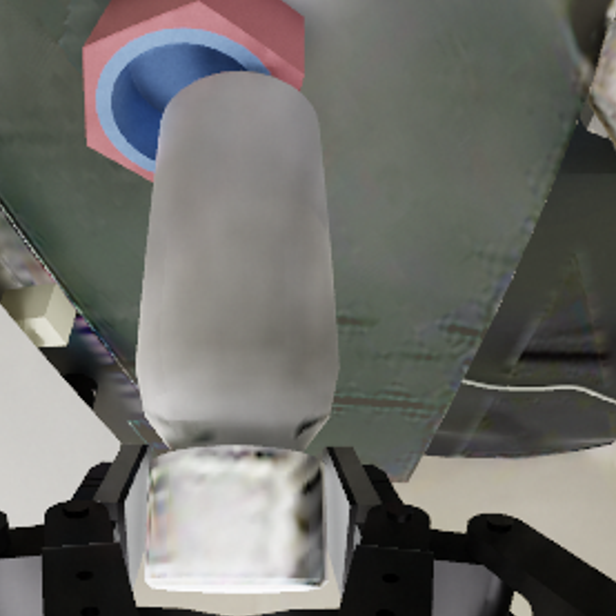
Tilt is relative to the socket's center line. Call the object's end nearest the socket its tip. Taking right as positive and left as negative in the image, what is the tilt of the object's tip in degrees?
-6°
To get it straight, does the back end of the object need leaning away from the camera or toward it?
Toward the camera
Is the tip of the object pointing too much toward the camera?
Yes
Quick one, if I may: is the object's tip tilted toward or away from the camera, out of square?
Toward
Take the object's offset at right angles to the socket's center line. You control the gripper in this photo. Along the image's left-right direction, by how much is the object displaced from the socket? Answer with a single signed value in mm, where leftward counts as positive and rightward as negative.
-19 mm
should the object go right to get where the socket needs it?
no
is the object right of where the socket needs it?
yes
